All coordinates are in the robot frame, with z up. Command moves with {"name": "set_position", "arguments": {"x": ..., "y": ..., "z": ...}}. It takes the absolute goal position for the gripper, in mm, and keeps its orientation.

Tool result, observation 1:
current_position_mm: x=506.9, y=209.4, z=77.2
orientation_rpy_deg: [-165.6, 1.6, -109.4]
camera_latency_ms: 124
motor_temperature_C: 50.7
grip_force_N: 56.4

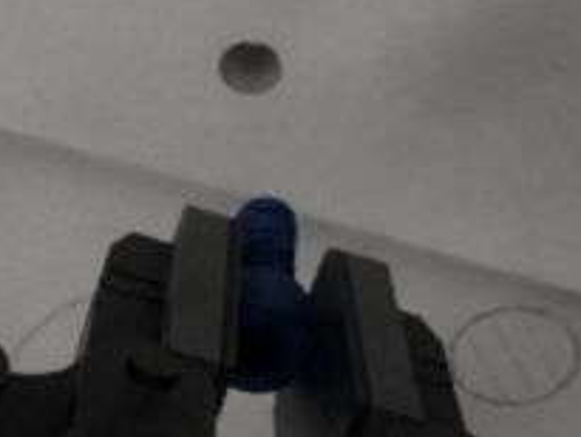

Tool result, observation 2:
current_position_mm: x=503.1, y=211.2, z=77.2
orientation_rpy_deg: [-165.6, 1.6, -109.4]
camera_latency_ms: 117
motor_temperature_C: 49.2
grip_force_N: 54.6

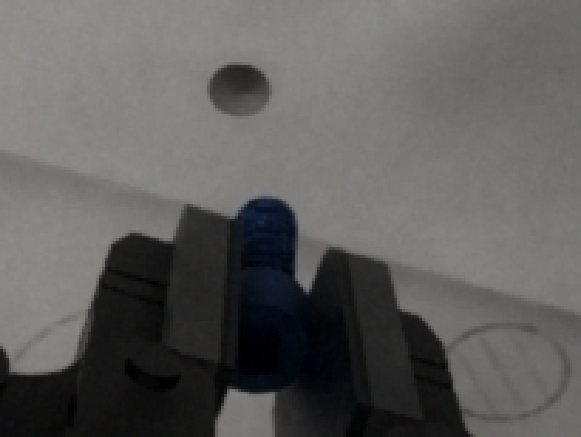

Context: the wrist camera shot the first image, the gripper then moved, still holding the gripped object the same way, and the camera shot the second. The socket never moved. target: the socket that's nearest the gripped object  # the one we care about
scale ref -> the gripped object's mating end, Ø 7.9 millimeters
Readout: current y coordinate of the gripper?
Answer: 211.2 mm
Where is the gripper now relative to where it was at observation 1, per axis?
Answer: x=-3.8, y=1.8, z=0.0
